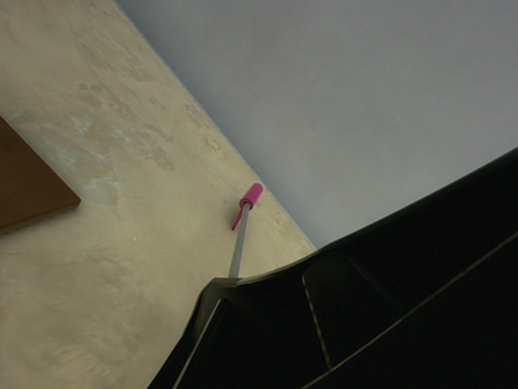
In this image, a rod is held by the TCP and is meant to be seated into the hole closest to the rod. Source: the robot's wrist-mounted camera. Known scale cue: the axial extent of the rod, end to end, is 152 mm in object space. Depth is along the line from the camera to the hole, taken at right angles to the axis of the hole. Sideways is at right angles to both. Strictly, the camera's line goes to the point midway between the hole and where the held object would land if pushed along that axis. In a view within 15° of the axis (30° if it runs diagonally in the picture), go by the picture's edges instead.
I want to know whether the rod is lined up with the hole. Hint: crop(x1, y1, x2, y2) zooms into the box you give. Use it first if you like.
crop(190, 150, 290, 250)
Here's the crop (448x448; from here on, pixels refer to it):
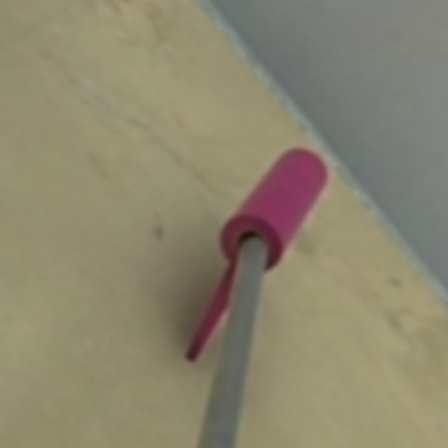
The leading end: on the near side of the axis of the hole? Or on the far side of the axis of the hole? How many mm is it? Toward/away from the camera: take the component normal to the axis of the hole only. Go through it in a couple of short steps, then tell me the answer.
Leading end at (256, 239), hole at (250, 245)
Gap along the axis ≈ 2.4 mm
Pushed straight in, it lands at (258, 235)
Its miss has a component of 12.2 px to the near side
Scale that way ≈ 3.29 px/mm
Offset = 12.2 / 3.29 = 3.7 mm
So: Near side, 3.7 mm
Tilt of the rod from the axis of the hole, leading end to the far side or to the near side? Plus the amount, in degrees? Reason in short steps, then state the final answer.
Leading end at (256, 239)
50 mm back along its center line: (236, 343)
If it were straight, that would be at (182, 344)
The difference has a component of 27.1 px to the near side
At about 3.91 px/mm, that's 27.1 / 3.91 = 6.9 mm
Its rear end leans asin(6.9 / 50) = 8° that way, so its leading end points to the far side
So: Far side, 8°
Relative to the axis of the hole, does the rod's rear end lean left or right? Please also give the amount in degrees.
Right, 10°
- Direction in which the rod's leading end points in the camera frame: [0.02, -0.38, 0.93]
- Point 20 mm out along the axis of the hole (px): (225, 281)
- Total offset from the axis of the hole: 3.7 mm
